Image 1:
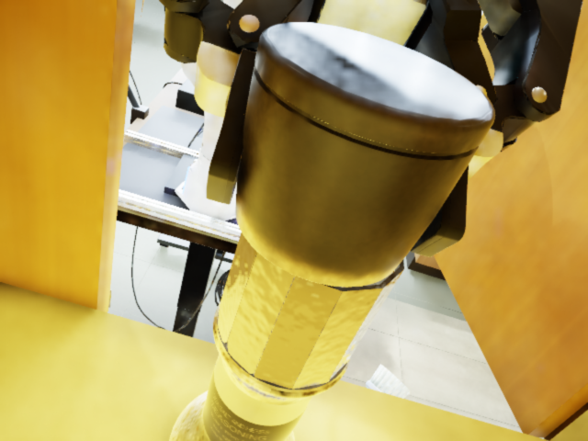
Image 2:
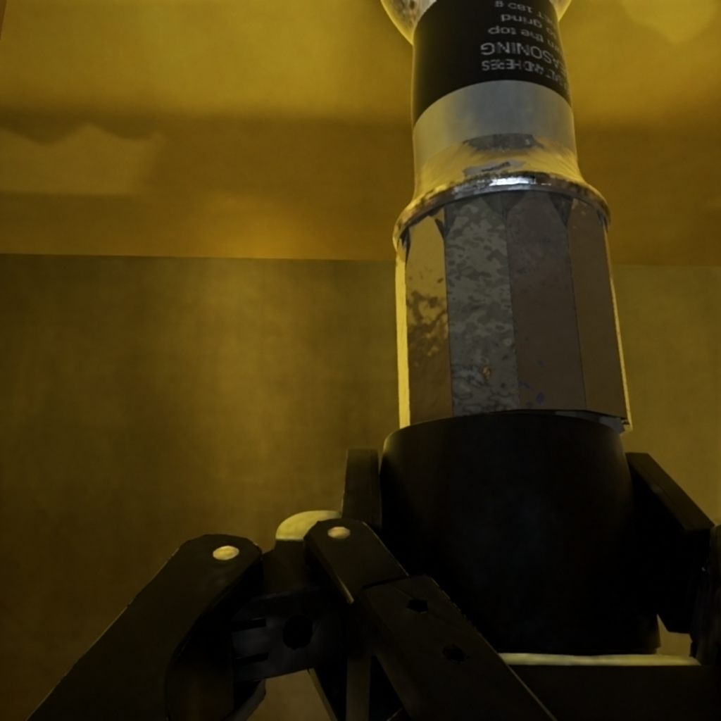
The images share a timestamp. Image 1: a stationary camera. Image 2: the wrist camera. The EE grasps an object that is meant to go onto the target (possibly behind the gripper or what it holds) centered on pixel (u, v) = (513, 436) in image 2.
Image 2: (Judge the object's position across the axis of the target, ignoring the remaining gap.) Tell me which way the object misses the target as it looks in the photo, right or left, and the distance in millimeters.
Left, 3.2 millimeters
